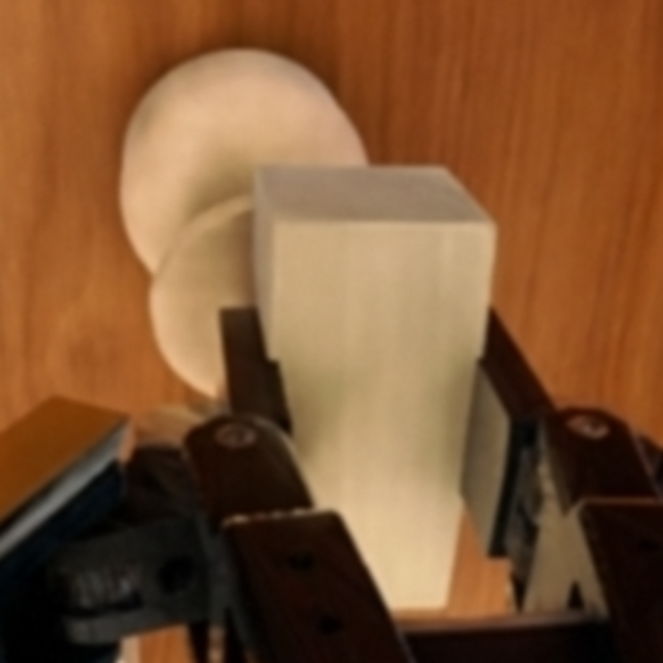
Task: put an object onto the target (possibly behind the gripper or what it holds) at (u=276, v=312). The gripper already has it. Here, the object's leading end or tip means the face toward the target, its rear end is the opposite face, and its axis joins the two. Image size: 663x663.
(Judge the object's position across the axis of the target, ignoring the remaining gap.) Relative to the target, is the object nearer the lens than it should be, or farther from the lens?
Farther

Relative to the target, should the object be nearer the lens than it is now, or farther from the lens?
Nearer

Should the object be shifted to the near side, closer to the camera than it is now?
Yes

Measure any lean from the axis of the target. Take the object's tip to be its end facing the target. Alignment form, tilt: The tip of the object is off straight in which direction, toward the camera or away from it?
The tip is off straight by 13° away from the camera.

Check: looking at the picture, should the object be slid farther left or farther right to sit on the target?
Farther left

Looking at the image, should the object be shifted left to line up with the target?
Yes

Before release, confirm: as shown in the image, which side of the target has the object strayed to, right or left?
Right
